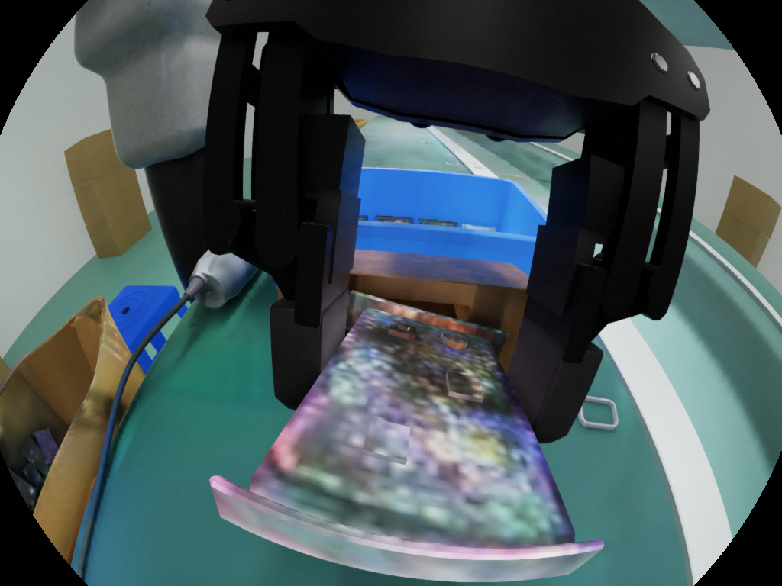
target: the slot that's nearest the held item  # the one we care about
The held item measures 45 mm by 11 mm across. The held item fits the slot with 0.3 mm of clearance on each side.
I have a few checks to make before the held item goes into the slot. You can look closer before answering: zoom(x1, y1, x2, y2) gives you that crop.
zoom(220, 206, 600, 586)
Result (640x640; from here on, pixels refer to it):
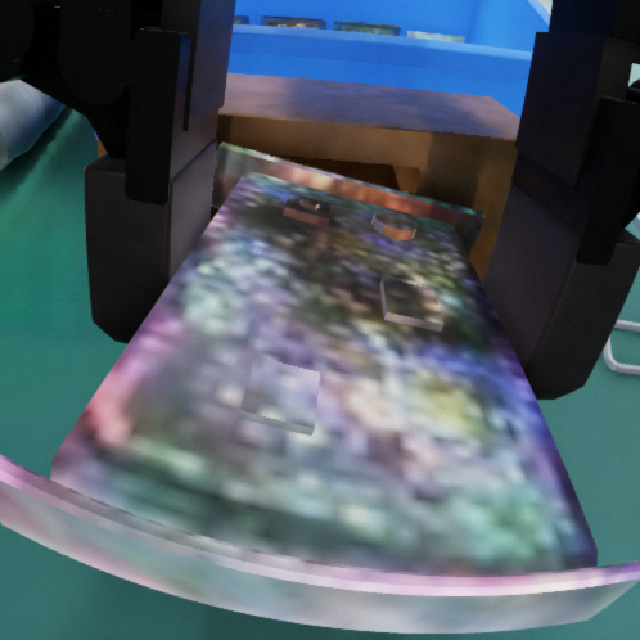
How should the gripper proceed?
Tilt the held item's back end 4° away from the viewer, pivoting on its leading end. Twist it 10° anticlockwise, as seen from its back end. Move the held item 10.8 mm to the left. Then push it straight in.
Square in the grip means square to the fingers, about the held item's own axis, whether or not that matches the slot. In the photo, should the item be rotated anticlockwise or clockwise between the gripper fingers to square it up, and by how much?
It should be rotated 7° anticlockwise between the fingers.
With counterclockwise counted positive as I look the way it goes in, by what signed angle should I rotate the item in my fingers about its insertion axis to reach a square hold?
7°
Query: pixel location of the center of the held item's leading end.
(346, 208)
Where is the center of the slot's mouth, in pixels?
(284, 187)
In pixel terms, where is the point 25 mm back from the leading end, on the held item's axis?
(347, 284)
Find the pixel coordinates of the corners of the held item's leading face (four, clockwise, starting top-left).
(221, 140), (484, 211), (461, 268), (208, 202)
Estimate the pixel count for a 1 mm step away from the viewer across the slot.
5.3
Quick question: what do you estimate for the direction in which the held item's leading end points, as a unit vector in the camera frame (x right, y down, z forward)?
[0.11, -0.23, 0.97]
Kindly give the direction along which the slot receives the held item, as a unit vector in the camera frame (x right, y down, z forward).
[0.10, -0.30, 0.95]
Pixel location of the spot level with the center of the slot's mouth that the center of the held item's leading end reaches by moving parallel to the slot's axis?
(346, 195)
